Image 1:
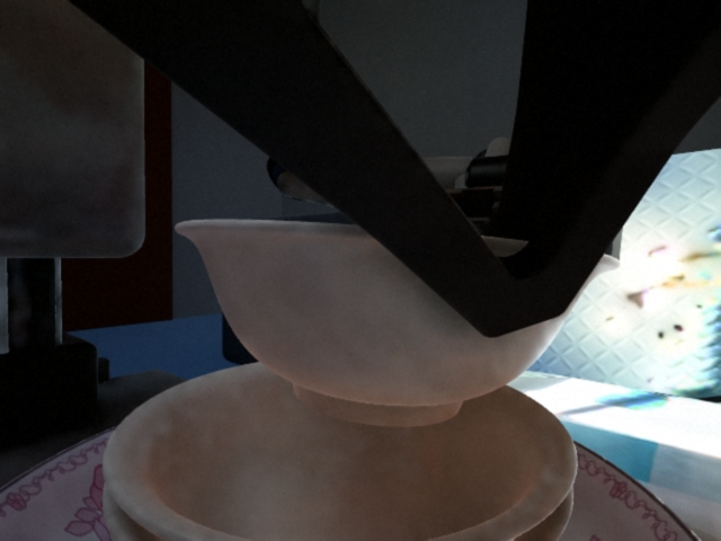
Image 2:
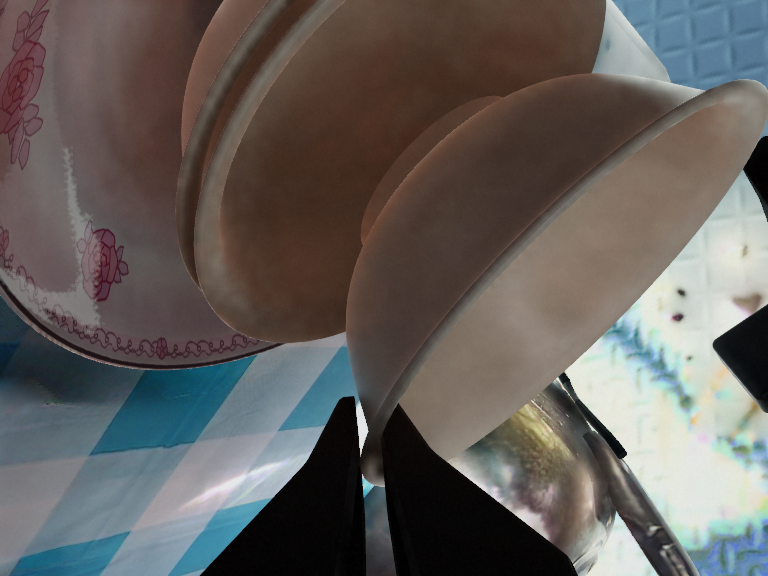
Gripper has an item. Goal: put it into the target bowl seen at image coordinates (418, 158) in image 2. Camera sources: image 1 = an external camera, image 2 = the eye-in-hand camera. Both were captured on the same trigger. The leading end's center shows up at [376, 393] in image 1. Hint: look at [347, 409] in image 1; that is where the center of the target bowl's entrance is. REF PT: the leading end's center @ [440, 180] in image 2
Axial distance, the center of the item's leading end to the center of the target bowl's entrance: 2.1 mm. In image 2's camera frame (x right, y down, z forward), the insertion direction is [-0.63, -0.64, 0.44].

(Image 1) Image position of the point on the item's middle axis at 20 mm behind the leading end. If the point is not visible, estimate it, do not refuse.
[382, 326]

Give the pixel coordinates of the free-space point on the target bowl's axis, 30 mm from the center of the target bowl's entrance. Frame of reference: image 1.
[347, 302]

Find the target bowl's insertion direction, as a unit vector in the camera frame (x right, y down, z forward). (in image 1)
[-0.01, 1.00, 0.03]

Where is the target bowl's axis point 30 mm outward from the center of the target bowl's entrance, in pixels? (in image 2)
[510, 240]

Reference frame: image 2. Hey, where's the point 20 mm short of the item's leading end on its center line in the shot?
[498, 236]

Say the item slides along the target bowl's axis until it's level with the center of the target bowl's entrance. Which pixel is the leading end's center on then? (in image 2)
[434, 175]

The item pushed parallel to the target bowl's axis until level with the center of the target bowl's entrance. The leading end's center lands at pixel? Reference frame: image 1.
[376, 400]

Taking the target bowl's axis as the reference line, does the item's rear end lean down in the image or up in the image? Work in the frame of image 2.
down

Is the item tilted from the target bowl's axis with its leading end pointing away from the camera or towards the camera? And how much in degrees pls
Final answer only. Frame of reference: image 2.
4° towards

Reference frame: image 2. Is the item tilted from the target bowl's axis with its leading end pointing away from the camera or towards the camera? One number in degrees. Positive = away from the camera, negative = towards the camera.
-4

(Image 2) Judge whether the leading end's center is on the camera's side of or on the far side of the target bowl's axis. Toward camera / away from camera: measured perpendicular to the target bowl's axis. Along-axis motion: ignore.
far side

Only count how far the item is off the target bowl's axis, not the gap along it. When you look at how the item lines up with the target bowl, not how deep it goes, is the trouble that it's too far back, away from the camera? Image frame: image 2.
Yes

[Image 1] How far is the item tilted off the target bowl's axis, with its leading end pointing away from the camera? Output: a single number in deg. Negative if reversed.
-1
